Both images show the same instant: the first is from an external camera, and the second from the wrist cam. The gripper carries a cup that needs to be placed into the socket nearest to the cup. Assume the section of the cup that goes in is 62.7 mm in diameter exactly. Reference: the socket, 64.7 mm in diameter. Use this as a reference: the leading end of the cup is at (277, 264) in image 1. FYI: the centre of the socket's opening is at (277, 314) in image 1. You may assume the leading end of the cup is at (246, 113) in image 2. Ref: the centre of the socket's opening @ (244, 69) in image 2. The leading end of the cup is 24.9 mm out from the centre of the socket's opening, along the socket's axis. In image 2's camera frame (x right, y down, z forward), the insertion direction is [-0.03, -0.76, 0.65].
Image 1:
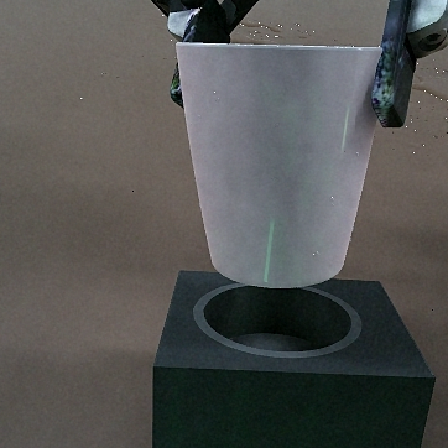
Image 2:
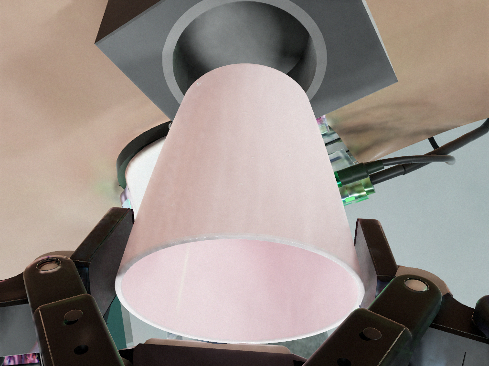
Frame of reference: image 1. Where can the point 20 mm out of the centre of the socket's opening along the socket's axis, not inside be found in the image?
(281, 272)
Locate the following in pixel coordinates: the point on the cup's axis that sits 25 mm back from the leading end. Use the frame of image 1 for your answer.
(278, 205)
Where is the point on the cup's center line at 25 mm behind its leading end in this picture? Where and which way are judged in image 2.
(244, 157)
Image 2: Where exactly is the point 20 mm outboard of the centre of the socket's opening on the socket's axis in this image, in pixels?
(245, 97)
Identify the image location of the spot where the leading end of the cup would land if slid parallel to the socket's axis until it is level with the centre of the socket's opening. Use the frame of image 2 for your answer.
(244, 77)
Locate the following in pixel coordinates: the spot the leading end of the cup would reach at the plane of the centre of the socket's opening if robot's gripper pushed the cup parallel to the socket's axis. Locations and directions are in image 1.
(272, 317)
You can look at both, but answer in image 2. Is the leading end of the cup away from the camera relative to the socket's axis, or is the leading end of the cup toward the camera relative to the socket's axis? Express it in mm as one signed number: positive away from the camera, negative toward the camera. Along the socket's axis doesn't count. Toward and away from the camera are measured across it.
+4
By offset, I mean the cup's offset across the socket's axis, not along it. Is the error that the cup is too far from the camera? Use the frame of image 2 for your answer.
Yes
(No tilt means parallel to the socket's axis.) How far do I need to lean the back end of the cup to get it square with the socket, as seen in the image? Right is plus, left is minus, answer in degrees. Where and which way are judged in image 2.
3°
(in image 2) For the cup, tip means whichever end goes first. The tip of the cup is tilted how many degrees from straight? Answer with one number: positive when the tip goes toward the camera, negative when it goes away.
+2°
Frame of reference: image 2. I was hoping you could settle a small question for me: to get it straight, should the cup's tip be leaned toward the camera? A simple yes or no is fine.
No
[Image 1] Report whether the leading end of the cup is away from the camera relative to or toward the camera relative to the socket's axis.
Toward
